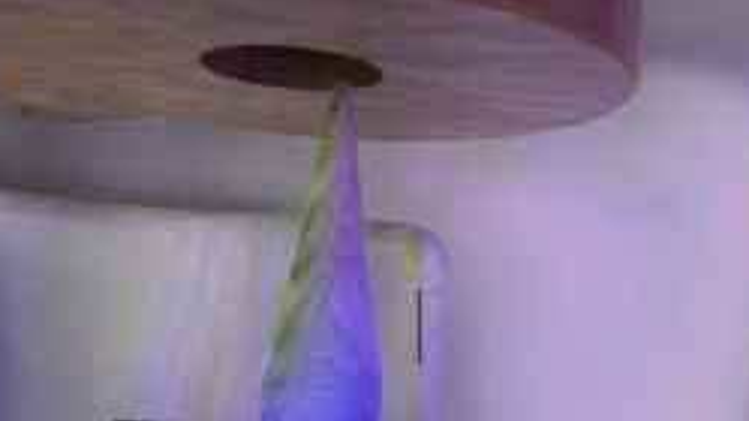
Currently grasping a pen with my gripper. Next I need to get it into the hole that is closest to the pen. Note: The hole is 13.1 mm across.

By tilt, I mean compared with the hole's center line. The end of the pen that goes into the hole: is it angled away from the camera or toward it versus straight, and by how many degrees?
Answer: Away from the camera, 3°
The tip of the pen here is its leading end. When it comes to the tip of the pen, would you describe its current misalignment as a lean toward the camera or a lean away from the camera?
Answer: Away
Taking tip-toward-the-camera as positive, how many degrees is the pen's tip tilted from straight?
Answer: -3 degrees
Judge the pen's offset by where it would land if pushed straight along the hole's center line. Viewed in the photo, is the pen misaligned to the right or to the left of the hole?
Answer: Right
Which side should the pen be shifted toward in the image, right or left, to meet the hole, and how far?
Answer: Left, 4 mm
